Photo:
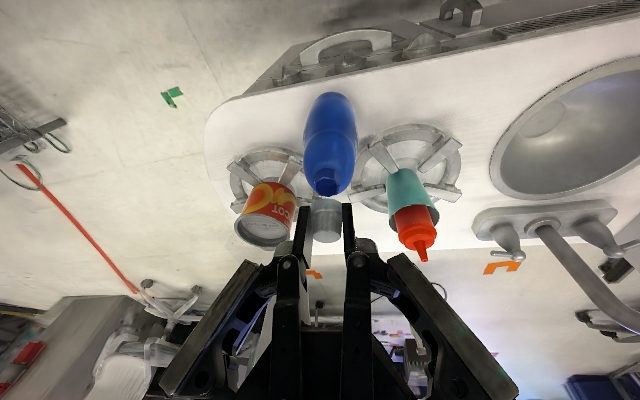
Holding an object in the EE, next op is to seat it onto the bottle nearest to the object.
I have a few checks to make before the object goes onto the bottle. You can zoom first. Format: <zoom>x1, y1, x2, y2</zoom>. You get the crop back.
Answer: <zoom>260, 170, 360, 270</zoom>
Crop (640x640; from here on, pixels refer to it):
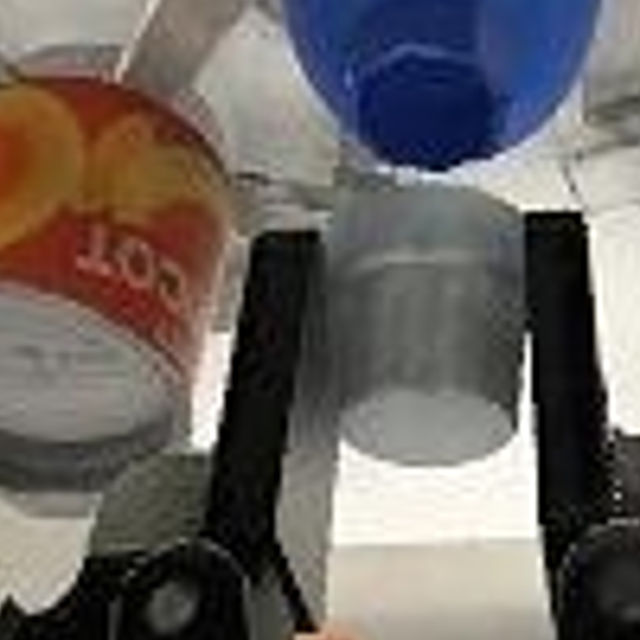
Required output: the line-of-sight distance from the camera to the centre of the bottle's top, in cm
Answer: 16.0 cm
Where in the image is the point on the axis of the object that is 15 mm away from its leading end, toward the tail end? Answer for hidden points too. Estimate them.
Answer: (427, 359)
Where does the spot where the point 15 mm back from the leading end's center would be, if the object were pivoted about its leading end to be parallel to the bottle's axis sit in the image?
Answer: (421, 344)
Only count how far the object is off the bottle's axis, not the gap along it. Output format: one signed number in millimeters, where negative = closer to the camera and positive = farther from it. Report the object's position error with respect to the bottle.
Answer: 10.5
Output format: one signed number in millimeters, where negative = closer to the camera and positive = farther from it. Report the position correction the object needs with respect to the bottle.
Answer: -10.5
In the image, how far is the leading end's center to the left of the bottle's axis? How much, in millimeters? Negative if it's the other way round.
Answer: -1.9
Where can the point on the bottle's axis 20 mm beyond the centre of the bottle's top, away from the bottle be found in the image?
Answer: (413, 234)
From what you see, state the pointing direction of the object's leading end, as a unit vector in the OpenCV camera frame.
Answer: [0.04, -0.80, 0.59]
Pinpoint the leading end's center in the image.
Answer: (430, 244)
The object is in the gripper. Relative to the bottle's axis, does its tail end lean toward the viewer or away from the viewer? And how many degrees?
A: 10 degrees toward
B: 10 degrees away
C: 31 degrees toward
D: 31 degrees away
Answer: B
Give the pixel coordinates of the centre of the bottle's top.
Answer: (424, 111)
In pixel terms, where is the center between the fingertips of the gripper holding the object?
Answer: (427, 274)
